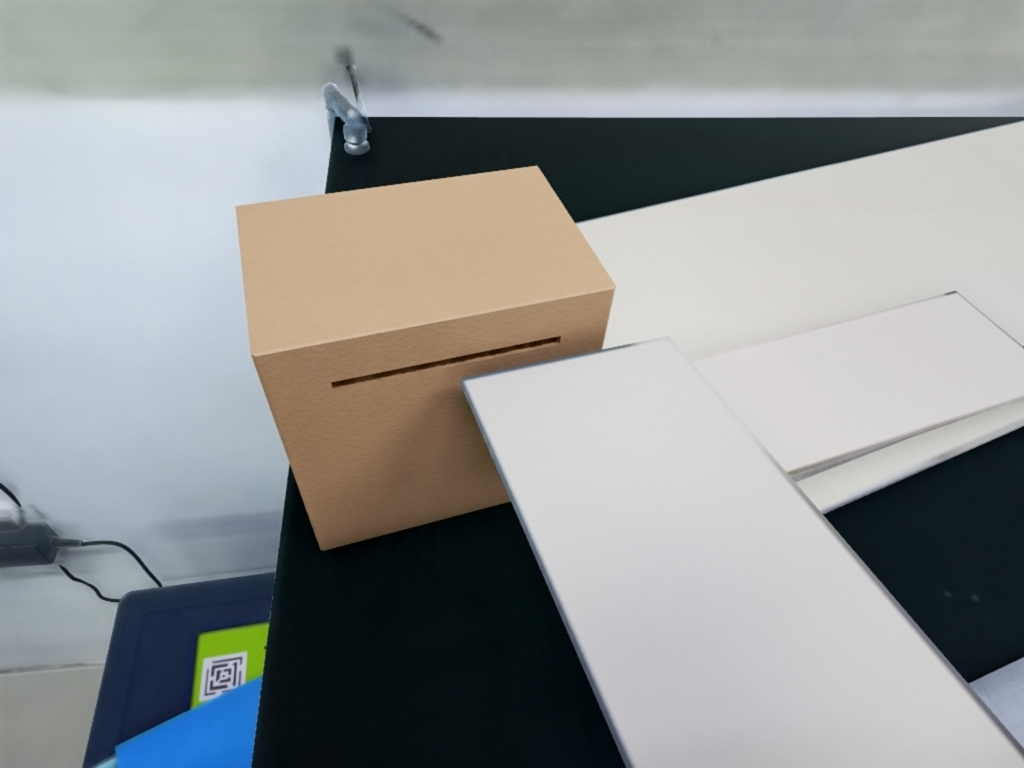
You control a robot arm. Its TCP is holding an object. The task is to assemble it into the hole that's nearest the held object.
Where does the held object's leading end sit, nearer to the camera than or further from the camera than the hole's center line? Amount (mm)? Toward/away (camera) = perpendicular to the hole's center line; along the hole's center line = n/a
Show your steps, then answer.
Leading end at (568, 358), hole at (451, 362)
Gap along the axis ≈ 4.2 mm
Pushed straight in, it lands at (561, 346)
Its miss has a component of 30.4 px further from the camera
Scale that way ≈ 2.84 px/mm
Offset = 30.4 / 2.84 = 10.7 mm
So: further, 10.7 mm
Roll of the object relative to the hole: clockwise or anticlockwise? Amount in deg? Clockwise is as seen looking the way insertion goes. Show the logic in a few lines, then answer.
Across its leading end, its midline runs from (460, 381) to (667, 337)
Matched to the hole, that would run from (460, 381) to (667, 337)
So it's rolled about 0°
So: 0 degrees
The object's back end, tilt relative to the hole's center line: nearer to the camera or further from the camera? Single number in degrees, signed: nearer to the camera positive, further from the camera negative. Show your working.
Leading end at (568, 358)
50 mm back along its center line: (677, 527)
If it were straight, that would be at (668, 548)
The difference has a component of 13.1 px nearer to the camera
At about 2.1 px/mm, that's 13.1 / 2.1 = 6.2 mm
Its back end leans asin(6.2 / 50) = 7° that way, so its leading end points further from the camera
So: 7
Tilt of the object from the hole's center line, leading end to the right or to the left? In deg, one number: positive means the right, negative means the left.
-3
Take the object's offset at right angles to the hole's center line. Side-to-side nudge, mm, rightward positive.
-24.5 mm
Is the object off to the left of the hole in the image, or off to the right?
It's off to the right.
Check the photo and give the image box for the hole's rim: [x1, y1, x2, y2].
[331, 335, 560, 390]
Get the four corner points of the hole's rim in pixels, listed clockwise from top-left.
(331, 382), (560, 335), (559, 344), (332, 390)
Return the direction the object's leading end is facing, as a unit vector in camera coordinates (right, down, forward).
[-0.33, -0.63, 0.71]
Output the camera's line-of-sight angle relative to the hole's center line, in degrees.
48 degrees
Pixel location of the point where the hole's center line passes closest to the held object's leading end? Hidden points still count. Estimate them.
(456, 375)
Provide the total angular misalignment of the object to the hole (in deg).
8 degrees
